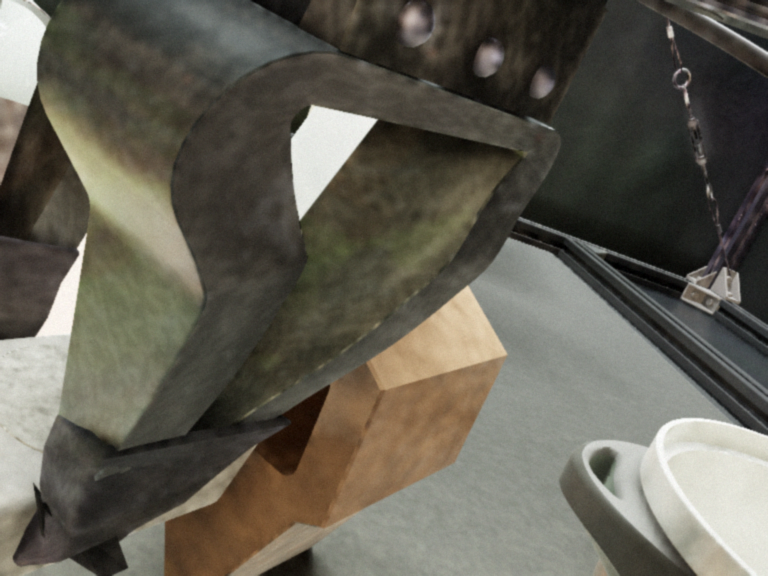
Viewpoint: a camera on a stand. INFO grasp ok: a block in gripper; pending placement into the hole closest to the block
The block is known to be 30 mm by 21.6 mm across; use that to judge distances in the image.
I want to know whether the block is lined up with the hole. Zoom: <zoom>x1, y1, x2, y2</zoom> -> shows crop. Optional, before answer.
<zoom>0, 126, 450, 576</zoom>
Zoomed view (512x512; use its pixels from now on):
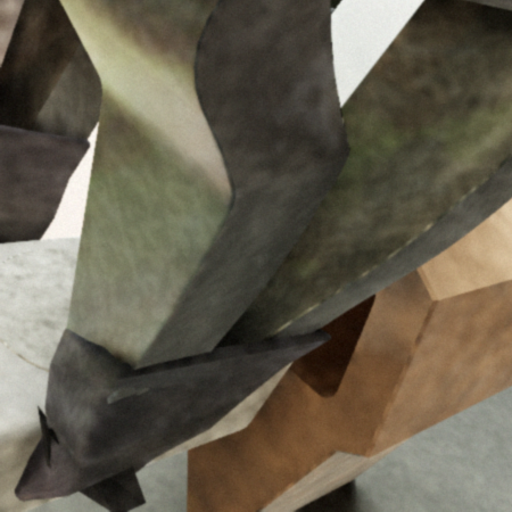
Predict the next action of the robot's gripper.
Turn the block 13° counterclockwise, as seen from its back end. Shift the block 2.8 mm up in the image and 13.9 mm closer to the camera. Then guide it straight in.
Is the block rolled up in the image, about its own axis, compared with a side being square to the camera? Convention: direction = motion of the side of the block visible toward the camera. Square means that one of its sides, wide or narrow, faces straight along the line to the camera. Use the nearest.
yes
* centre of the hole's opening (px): (289, 292)
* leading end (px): (230, 322)
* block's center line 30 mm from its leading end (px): (63, 361)
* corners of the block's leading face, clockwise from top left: (211, 219), (309, 346), (250, 429), (162, 302)
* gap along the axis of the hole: 1.0 mm
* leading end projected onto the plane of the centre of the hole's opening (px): (235, 321)
